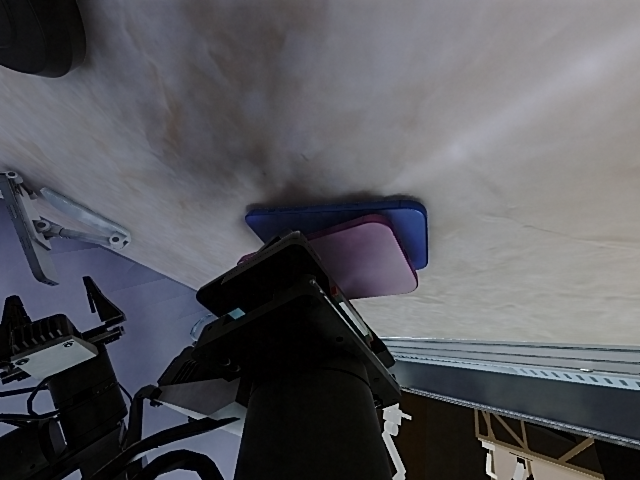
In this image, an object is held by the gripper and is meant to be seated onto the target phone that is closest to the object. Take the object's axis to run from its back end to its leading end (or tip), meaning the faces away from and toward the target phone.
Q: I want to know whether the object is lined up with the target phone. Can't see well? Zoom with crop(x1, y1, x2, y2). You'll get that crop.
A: crop(190, 60, 530, 400)
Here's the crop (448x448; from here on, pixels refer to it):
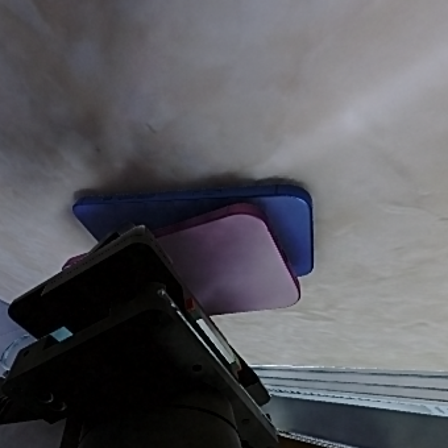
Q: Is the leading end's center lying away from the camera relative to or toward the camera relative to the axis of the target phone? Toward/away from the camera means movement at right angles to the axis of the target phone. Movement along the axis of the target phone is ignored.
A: away
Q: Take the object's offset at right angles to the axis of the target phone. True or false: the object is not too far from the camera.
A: False
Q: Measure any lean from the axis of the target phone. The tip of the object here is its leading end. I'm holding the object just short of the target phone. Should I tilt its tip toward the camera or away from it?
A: Toward the camera.
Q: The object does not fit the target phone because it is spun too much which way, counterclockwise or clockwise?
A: counterclockwise
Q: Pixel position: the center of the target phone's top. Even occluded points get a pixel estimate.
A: (182, 240)
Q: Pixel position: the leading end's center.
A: (168, 275)
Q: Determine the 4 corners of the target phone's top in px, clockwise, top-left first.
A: (63, 204), (312, 193), (313, 280), (116, 264)
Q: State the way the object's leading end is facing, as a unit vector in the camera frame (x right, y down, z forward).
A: [0.27, -0.65, 0.71]
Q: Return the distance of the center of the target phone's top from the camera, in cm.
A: 18.2 cm
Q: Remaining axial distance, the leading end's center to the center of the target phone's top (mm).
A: 18.1 mm
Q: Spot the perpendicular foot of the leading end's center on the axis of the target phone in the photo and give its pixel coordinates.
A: (173, 264)
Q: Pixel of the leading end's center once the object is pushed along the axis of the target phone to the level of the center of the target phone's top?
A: (176, 252)
